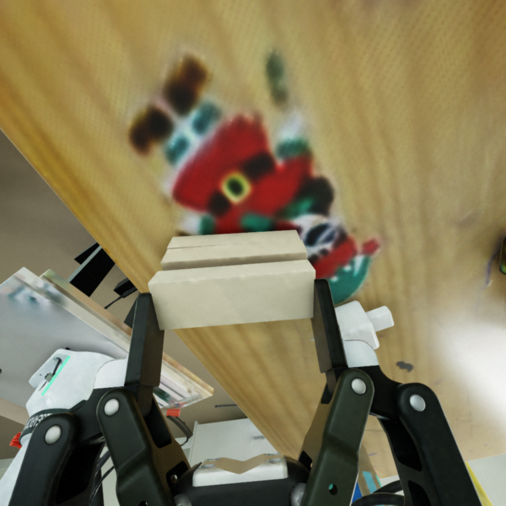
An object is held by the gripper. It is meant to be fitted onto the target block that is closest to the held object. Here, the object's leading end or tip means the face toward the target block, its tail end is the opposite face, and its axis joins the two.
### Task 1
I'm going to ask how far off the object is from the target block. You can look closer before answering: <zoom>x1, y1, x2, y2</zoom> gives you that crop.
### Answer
<zoom>110, 170, 360, 420</zoom>
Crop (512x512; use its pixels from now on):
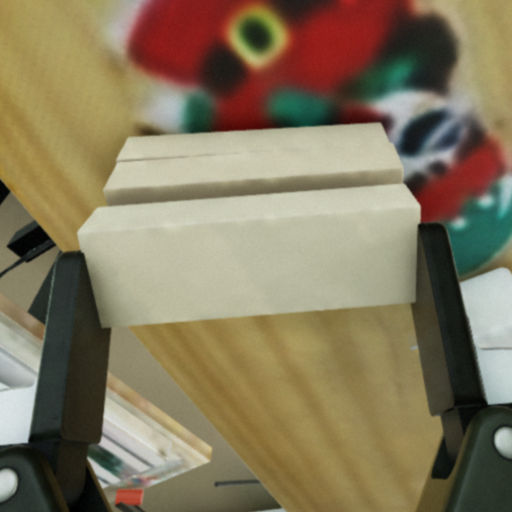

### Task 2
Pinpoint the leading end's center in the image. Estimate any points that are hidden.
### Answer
(256, 240)

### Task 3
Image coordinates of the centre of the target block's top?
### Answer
(257, 217)

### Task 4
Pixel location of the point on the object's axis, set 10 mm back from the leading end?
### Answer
(255, 260)

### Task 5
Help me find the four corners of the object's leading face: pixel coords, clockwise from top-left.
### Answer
(96, 206), (405, 182), (404, 272), (115, 295)

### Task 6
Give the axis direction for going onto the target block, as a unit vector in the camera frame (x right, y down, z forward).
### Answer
[-0.03, -0.51, 0.86]

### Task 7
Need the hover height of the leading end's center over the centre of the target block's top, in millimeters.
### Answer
6.5

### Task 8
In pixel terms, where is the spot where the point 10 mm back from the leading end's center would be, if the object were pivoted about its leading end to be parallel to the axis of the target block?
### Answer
(255, 267)

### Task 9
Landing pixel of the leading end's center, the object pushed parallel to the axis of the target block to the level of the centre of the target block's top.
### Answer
(257, 225)

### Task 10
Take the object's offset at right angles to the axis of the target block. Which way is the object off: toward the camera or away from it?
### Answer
Away from the camera, 2.4 mm.

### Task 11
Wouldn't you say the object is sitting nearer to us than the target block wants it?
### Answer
No

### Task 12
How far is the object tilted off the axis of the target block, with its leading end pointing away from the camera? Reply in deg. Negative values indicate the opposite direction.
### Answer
11.6
